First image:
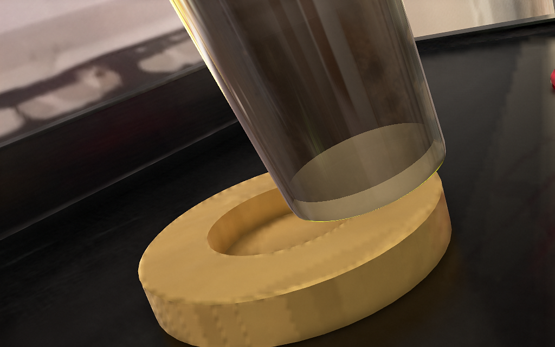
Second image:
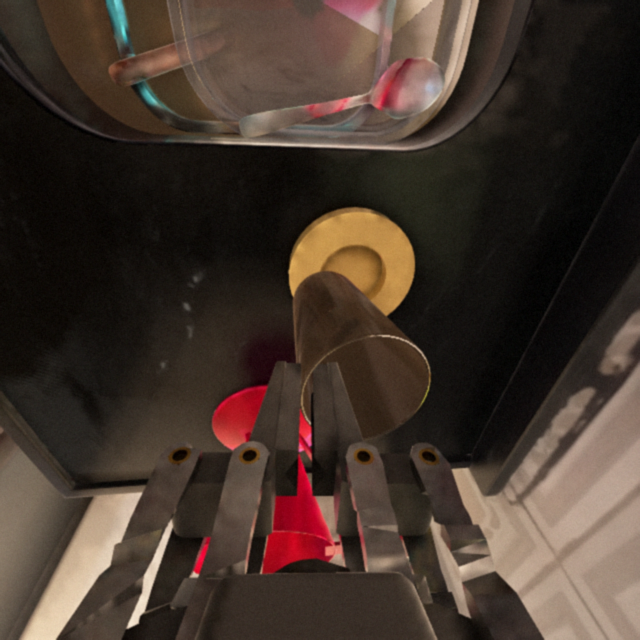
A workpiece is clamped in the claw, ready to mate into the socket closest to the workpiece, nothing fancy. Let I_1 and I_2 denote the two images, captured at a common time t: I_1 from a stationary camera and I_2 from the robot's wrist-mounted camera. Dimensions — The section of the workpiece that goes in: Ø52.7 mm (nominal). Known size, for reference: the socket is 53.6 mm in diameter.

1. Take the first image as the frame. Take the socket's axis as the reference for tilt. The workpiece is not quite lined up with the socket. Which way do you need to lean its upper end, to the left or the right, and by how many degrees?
To the right, 8°
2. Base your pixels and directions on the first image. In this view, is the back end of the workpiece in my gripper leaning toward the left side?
Yes
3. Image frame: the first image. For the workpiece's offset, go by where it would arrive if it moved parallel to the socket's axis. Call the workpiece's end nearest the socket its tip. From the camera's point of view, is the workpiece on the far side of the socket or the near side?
The near side
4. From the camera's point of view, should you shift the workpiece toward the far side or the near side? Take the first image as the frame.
The far side
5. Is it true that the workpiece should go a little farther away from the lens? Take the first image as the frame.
Yes
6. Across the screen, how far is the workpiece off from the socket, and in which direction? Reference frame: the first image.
28.2 mm to the right
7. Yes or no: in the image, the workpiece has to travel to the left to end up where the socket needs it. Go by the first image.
Yes
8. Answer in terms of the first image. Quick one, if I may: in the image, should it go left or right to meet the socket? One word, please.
left
